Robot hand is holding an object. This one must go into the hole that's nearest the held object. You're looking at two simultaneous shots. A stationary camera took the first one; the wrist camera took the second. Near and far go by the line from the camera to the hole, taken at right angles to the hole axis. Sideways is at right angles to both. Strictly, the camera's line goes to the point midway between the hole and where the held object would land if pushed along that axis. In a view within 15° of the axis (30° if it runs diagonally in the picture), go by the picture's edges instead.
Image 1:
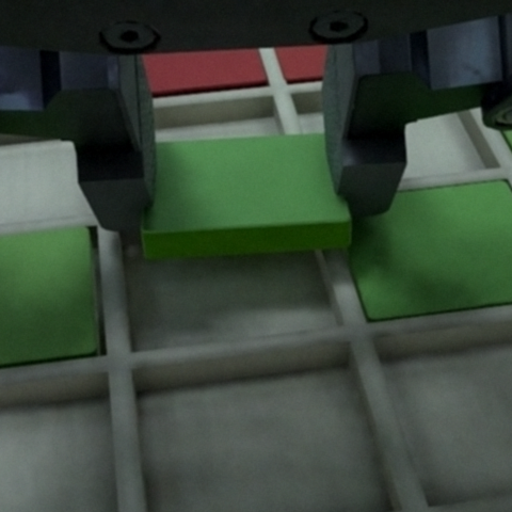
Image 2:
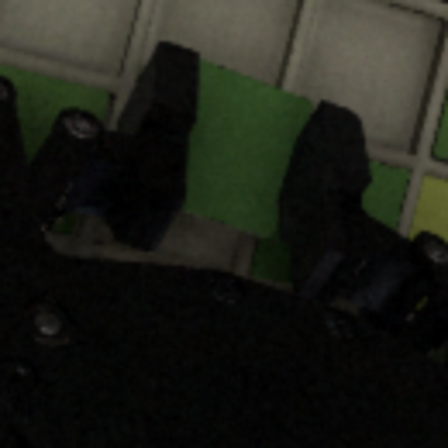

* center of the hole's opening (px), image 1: (224,271)
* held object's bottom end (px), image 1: (244,205)
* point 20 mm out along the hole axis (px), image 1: (212,128)
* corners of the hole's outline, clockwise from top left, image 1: (116,222), (307,201), (345,326), (128,353)
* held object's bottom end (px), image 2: (221,146)
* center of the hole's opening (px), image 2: (183,187)
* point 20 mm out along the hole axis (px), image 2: (210,205)
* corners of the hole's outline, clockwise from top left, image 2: (131,97), (270,133), (233,275), (92,244)
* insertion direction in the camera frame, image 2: [-0.24, -0.03, 0.97]
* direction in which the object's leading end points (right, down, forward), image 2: [-0.28, 0.09, 0.96]
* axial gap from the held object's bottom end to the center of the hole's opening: 3 mm
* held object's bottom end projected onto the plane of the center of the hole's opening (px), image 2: (217,144)
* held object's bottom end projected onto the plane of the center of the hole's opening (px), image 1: (245,227)
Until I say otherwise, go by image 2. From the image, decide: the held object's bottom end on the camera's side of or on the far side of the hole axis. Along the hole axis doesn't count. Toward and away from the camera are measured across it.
far side
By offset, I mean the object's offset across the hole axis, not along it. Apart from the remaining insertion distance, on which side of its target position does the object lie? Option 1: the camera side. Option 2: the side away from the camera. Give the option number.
2
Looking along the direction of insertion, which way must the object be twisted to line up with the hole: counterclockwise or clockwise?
counterclockwise
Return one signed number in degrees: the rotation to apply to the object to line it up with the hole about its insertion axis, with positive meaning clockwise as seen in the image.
-5
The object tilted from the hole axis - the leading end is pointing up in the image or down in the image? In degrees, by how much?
7° down
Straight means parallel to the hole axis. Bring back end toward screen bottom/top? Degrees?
Toward screen bottom, 7°
